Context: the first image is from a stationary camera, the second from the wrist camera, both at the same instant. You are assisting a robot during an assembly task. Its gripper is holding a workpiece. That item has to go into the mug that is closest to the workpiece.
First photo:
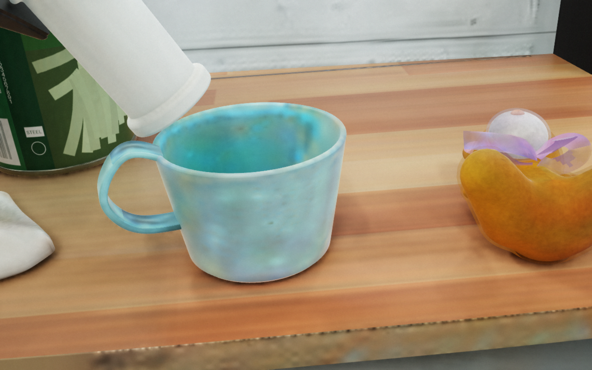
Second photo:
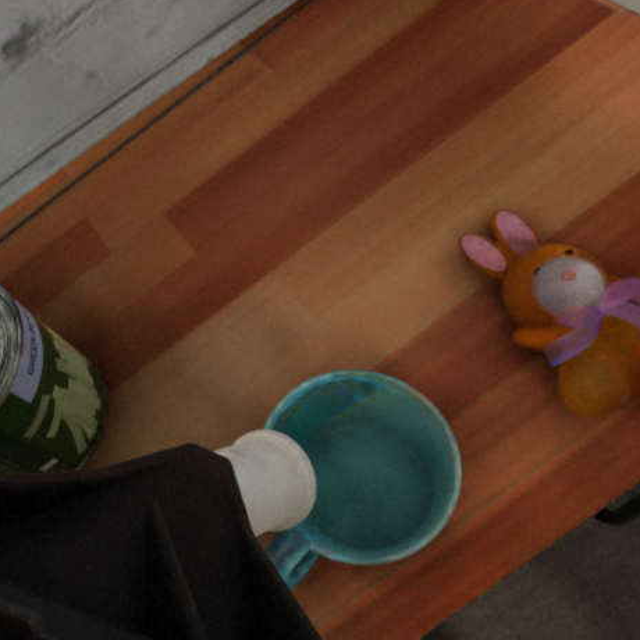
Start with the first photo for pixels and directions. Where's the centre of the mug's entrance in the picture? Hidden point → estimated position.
x=249, y=133
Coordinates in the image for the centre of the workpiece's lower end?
x=174, y=105
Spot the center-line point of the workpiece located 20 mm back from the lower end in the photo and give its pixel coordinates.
x=130, y=54
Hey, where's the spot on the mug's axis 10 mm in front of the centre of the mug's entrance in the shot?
x=246, y=101
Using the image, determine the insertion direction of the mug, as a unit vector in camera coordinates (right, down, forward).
[0.05, 0.89, 0.45]
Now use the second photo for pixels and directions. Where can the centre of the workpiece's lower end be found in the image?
x=272, y=478
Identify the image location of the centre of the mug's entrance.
x=353, y=460
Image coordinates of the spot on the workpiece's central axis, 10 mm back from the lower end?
x=254, y=485
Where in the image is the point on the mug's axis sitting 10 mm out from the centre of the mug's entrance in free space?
x=350, y=453
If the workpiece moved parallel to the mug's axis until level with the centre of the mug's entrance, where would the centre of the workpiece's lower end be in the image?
x=277, y=483
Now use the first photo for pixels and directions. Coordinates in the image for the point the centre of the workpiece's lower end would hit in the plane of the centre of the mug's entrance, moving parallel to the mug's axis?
x=177, y=129
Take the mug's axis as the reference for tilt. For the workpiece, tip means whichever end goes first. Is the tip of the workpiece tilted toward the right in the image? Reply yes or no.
yes
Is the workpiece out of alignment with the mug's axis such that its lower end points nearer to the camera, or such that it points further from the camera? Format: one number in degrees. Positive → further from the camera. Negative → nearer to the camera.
3
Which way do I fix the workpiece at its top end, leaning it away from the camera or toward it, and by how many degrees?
Away from the camera, 3°
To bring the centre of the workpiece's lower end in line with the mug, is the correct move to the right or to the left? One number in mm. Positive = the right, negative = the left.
21.8
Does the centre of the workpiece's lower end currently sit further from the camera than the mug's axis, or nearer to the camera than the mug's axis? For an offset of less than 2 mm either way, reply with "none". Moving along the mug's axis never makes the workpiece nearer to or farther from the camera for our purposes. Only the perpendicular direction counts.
further
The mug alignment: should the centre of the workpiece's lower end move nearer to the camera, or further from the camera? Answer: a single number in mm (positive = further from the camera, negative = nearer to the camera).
-10.1
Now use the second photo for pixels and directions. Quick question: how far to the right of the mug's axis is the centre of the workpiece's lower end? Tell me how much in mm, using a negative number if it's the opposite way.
-23.5
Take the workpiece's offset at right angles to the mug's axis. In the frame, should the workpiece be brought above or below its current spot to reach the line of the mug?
Above
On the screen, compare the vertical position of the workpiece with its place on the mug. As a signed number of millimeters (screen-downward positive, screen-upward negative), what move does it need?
-4.9 mm
